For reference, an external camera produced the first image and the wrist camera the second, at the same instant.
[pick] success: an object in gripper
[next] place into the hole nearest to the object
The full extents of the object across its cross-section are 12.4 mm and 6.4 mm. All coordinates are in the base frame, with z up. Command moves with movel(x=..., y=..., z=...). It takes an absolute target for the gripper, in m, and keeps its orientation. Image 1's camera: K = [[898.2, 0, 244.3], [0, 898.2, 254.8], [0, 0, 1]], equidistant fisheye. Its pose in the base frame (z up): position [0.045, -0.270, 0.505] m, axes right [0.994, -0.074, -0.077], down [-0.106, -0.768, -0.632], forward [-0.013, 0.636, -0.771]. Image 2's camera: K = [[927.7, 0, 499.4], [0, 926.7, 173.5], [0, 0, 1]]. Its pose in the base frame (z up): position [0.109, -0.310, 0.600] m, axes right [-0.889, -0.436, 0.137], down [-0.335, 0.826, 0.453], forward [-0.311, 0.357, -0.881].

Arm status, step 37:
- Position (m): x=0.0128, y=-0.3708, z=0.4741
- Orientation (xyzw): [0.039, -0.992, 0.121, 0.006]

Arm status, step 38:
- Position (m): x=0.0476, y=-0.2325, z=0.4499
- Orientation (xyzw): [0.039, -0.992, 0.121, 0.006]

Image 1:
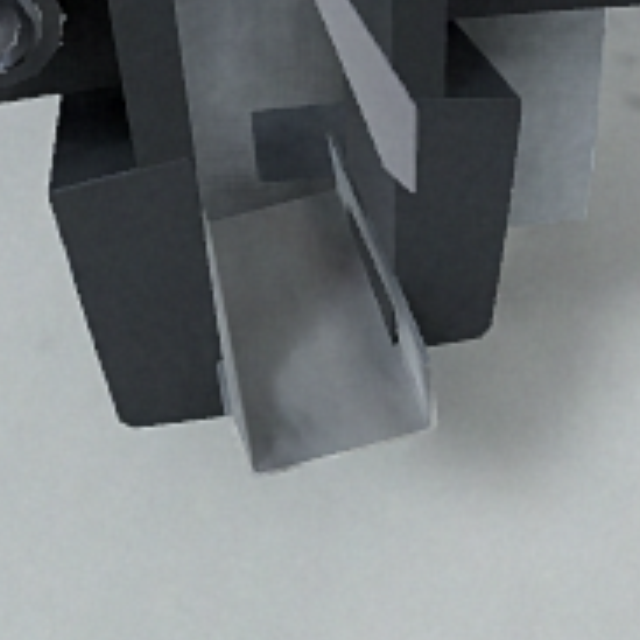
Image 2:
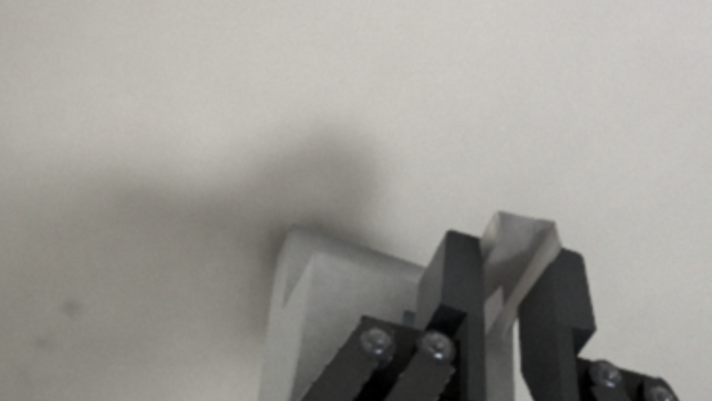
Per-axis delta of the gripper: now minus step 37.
x=0.0348, y=0.1383, z=-0.0242
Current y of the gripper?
-0.2325
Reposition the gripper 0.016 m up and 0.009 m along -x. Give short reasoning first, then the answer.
Now at x=0.0476, y=-0.2325, z=0.4499
Move by x=-0.0090, y=0.0000, z=0.0160
x: 0.0476 - 0.0090 = 0.0386
y: -0.2325 + 0.0000 = -0.2325
z: 0.4499 + 0.0160 = 0.4659
Answer: movel(x=0.0386, y=-0.2325, z=0.4659)
